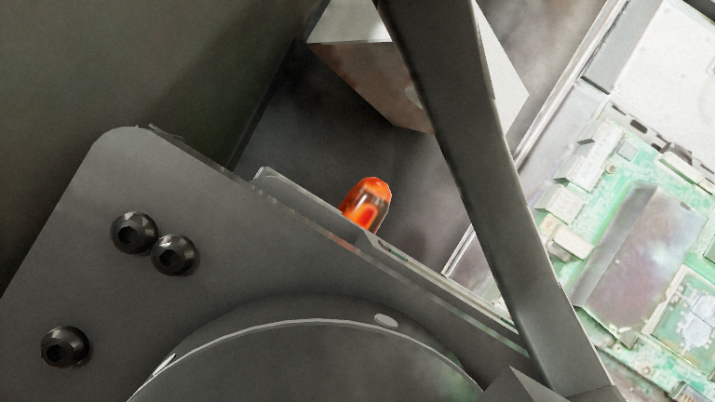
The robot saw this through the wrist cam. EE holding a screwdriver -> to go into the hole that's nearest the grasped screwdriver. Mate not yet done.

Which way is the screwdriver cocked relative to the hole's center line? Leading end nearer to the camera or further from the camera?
Nearer
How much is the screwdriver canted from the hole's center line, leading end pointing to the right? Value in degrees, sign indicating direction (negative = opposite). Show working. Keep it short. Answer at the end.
Leading end at (381, 180)
10 mm back along its center line: (368, 201)
If it were straight, that would be at (369, 201)
The difference has a component of 0.6 px to the left
At about 2.46 px/mm, that's 0.6 / 2.46 = 0.2 mm
Its back end leans asin(0.2 / 10) = 1° that way, so its leading end points to the right
Final answer: 1
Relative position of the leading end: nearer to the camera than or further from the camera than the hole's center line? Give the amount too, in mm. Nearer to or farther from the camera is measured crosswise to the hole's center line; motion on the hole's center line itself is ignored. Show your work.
Leading end at (381, 180), hole at (427, 102)
Gap along the axis ≈ 33.4 mm
Pushed straight in, it lands at (423, 110)
Its miss has a component of 8.6 px further from the camera
Scale that way ≈ 0.87 px/mm
Offset = 8.6 / 0.87 = 9.9 mm
Final answer: Further, 9.9 mm
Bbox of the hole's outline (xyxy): [404, 86, 451, 117]
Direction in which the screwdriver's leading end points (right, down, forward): [0.53, -0.84, -0.09]
